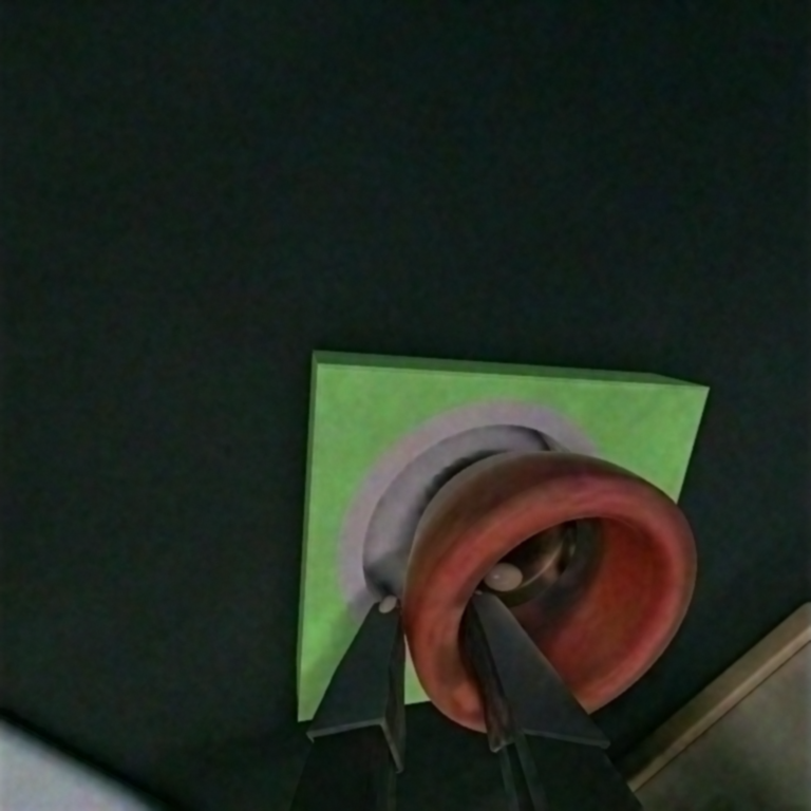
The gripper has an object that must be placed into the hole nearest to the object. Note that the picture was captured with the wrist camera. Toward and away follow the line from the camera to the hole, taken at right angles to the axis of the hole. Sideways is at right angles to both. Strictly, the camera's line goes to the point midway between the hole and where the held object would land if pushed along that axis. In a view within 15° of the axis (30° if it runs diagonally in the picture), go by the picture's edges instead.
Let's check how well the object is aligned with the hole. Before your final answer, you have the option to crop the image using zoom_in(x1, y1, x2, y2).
zoom_in(240, 311, 740, 811)
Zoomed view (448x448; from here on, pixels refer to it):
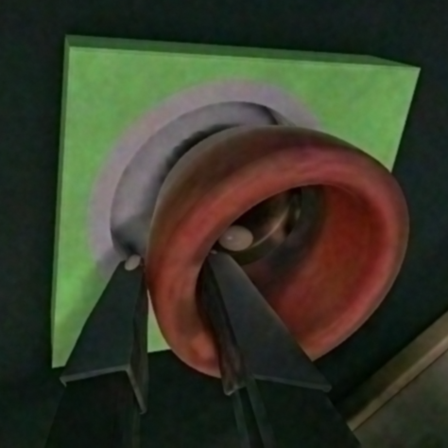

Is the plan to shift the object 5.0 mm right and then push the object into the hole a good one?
No. That move goes the wrong way. Move the object 5.0 mm left. Then guide it straight in.

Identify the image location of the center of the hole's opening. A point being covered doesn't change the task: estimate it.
(220, 207)

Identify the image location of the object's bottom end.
(235, 201)

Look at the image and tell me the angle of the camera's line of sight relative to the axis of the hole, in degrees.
41.2

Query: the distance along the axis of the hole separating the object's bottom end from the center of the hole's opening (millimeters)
2.5

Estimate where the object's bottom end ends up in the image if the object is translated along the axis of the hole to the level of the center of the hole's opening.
(231, 197)
